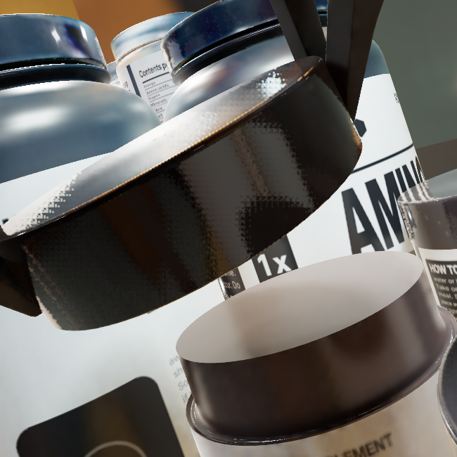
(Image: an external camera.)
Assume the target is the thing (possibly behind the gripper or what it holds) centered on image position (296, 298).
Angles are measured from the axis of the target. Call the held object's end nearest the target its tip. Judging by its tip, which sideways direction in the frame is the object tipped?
Right

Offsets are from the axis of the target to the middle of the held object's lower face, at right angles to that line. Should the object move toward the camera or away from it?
away

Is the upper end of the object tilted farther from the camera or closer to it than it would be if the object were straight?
closer

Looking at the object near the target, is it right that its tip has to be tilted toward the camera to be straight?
Yes

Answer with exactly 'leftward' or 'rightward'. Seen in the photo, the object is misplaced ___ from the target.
leftward

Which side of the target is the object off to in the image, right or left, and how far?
Left, 17 mm

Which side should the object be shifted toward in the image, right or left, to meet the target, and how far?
Right, 17 mm
